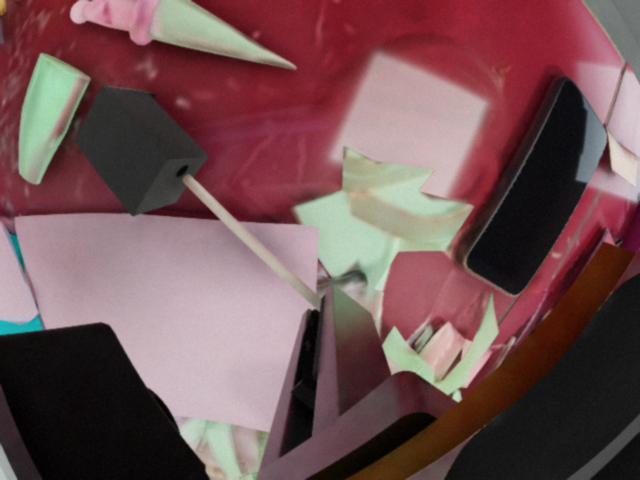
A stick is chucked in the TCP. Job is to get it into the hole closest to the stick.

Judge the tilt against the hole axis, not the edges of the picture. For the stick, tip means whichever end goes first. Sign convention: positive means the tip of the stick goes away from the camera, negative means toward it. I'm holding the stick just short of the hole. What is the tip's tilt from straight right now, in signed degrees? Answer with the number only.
9

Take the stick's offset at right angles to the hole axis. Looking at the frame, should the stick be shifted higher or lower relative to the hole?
Higher
